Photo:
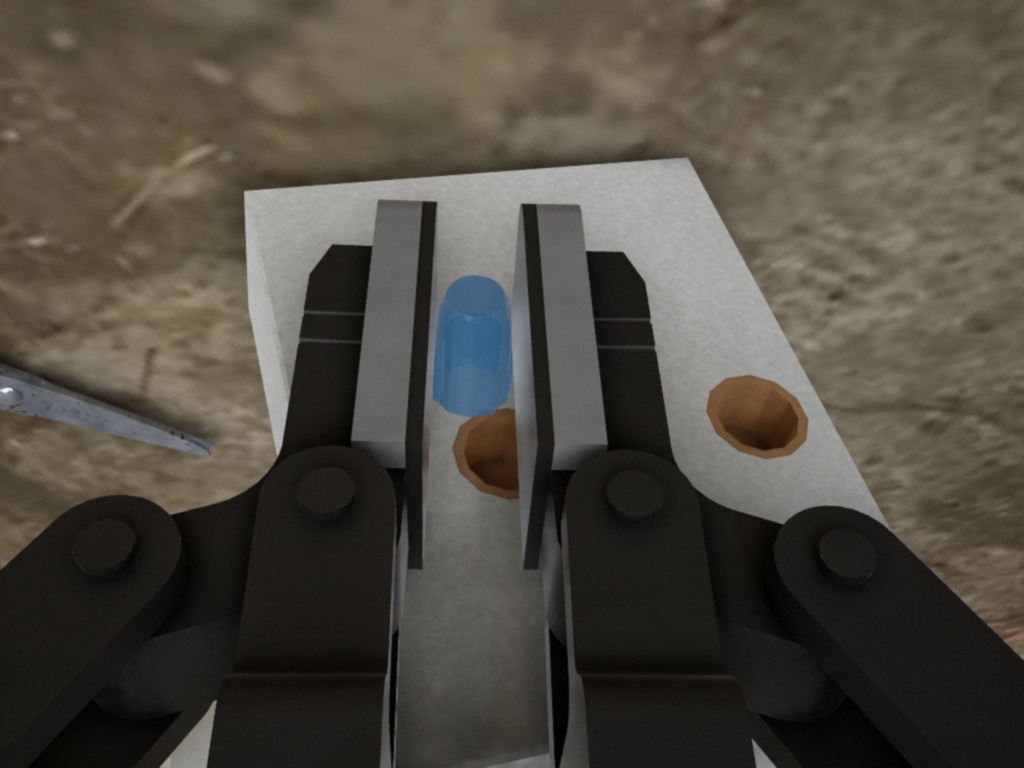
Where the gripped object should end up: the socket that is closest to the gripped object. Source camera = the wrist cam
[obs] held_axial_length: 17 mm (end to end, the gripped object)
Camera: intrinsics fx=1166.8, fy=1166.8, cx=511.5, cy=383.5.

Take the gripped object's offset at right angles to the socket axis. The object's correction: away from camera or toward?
Toward the camera.
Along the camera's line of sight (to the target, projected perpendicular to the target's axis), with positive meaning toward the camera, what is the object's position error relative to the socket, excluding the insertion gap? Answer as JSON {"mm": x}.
{"mm": -4.3}
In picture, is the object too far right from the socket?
No
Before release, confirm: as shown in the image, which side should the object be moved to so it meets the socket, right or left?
Right
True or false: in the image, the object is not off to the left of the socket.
False
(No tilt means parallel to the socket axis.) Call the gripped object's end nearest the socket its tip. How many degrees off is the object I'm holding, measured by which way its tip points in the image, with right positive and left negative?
5°
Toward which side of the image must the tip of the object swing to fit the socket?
Left
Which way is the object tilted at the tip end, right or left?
Right
